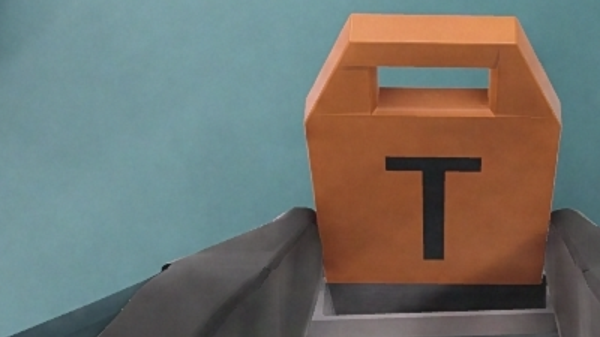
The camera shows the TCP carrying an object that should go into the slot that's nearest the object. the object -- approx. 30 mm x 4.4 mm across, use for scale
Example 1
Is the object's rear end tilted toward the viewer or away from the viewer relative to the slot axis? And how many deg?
toward, 1.3°
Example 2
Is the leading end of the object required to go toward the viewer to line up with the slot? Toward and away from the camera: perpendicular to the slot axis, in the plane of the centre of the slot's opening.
yes
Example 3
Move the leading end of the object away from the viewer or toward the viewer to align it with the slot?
toward
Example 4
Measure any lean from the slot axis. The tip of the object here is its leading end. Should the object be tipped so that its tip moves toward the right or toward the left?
Its tip should move toward the right.
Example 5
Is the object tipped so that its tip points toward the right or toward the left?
Its tip points toward the left.
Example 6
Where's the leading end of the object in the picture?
x=434, y=271
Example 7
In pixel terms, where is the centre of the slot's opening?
x=435, y=294
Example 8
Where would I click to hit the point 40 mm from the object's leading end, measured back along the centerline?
x=433, y=77
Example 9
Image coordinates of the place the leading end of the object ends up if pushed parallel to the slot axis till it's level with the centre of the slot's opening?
x=435, y=280
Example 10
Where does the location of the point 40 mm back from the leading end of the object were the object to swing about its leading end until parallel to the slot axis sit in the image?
x=409, y=74
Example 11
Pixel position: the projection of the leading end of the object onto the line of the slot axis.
x=434, y=285
